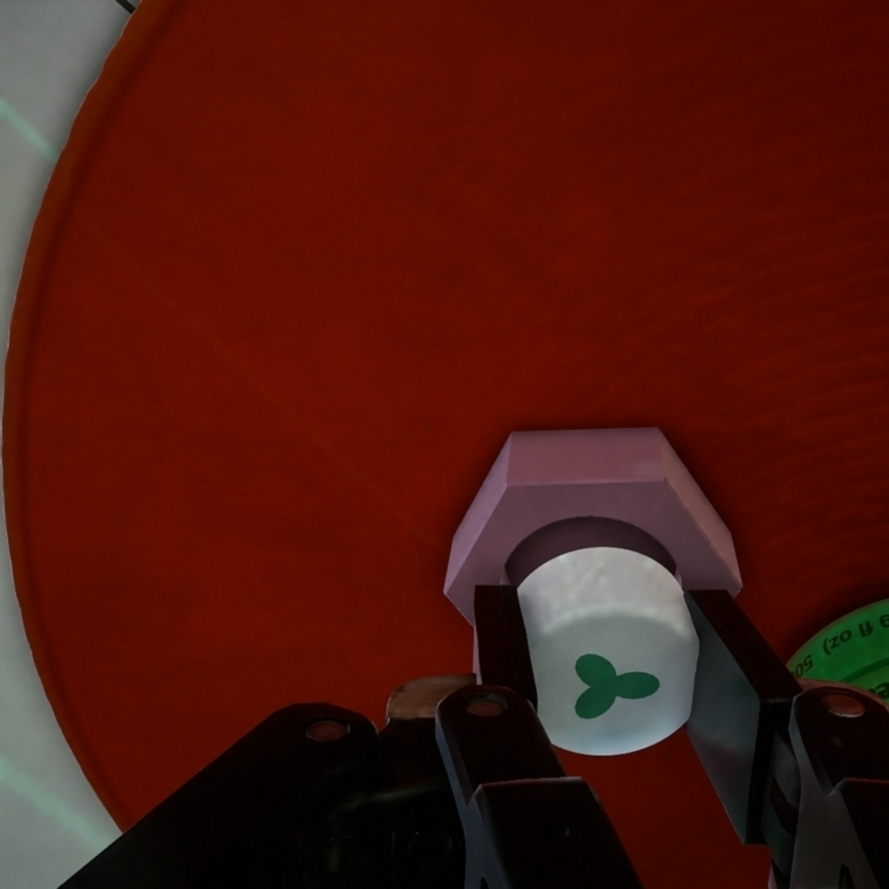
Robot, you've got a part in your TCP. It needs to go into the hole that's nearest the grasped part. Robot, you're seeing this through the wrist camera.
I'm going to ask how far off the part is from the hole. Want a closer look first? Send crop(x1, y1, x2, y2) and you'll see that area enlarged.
crop(370, 350, 740, 720)
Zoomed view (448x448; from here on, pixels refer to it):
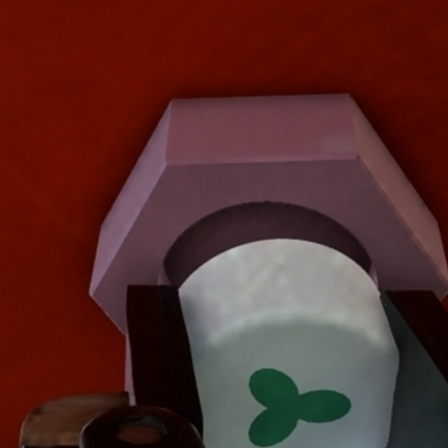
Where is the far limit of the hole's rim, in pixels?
x=268, y=377
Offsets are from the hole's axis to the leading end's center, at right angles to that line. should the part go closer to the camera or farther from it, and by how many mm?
farther from the camera, 3.1 mm
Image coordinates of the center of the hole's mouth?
x=266, y=292
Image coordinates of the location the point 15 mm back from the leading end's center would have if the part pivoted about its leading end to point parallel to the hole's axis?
x=274, y=402
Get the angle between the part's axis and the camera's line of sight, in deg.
38 degrees
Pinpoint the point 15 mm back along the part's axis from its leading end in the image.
x=290, y=400
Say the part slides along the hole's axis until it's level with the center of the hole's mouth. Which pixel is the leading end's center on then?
x=272, y=275
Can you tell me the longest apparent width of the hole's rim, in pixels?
220 px
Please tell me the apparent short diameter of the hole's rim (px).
175 px
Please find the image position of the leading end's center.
x=273, y=327
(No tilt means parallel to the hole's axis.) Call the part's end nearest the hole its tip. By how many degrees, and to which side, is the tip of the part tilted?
7° to the left
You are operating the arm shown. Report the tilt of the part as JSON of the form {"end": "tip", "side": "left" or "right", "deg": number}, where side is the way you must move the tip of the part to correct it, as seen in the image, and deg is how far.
{"end": "tip", "side": "right", "deg": 7}
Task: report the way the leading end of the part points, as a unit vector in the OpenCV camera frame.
[-0.01, -0.47, 0.88]
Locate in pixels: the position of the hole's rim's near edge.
x=264, y=201
